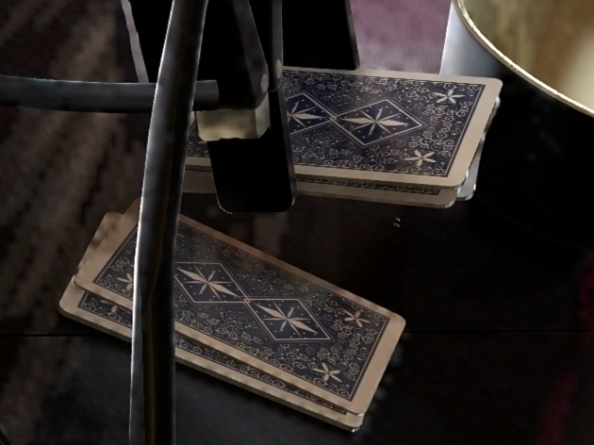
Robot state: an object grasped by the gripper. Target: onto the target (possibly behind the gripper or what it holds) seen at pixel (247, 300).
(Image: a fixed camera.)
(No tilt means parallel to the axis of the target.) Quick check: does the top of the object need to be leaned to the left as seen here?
No.

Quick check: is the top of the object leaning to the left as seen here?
Yes.

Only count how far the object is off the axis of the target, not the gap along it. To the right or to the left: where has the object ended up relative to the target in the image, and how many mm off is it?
To the right, 4 mm

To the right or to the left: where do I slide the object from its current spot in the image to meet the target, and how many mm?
To the left, 4 mm

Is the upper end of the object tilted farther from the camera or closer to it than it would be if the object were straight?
closer

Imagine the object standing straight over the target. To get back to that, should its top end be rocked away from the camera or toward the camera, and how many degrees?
Away from the camera, 8.1 degrees.

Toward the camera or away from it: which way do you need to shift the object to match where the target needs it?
Toward

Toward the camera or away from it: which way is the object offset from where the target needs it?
Away

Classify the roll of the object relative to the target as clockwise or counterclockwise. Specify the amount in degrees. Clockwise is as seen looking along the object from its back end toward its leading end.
counterclockwise, 1.3°

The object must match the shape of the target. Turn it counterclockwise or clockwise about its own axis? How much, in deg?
clockwise, 1.3°
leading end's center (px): (330, 140)
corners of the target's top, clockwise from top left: (138, 193), (409, 318), (364, 417), (69, 281)
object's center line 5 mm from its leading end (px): (329, 125)
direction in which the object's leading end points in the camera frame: [0.03, 0.83, 0.56]
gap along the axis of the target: 46 mm
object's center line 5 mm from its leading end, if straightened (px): (336, 126)
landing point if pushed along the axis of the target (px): (274, 270)
